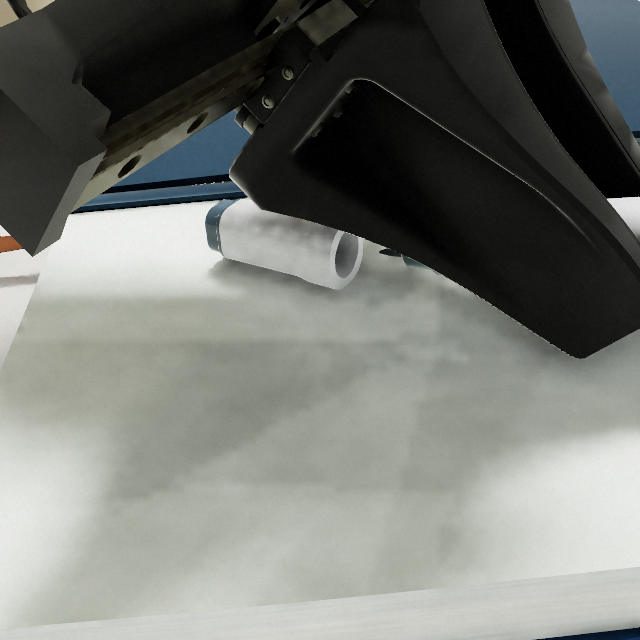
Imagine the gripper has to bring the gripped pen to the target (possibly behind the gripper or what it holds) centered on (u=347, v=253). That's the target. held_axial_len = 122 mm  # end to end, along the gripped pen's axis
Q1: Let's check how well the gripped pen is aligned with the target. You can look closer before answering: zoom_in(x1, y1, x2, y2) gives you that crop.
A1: zoom_in(290, 180, 400, 290)
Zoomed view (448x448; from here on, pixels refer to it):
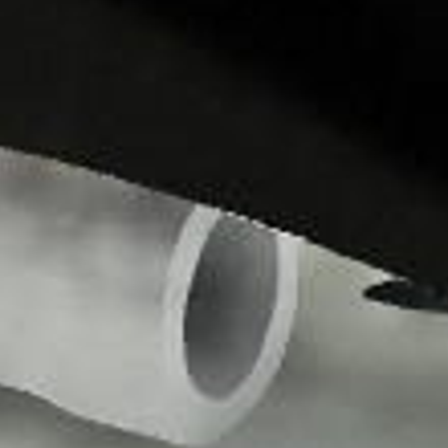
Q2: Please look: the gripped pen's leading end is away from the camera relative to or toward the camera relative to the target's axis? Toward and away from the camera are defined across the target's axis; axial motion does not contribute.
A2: toward
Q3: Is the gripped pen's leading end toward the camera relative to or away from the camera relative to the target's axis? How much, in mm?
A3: toward, 2.0 mm
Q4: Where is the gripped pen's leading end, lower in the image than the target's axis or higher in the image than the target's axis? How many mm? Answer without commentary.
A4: higher, 2.0 mm
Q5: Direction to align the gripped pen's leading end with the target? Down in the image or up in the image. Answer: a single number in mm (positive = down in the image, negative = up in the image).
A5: 2.0
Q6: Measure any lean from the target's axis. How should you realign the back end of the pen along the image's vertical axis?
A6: Tilt it down
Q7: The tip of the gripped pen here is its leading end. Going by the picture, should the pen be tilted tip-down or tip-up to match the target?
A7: tip-up
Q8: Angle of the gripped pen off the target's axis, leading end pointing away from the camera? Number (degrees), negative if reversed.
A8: 8
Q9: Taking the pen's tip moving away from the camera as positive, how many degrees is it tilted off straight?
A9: 8°
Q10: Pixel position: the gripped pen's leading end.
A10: x=365, y=293
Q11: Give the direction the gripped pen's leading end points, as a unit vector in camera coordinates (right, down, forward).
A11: [-0.82, -0.02, 0.58]
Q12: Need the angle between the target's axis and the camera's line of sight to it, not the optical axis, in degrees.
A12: 64 degrees
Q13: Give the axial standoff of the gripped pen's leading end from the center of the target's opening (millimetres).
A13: 8.8 mm
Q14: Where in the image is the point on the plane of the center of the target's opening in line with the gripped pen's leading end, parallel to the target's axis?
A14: x=225, y=262
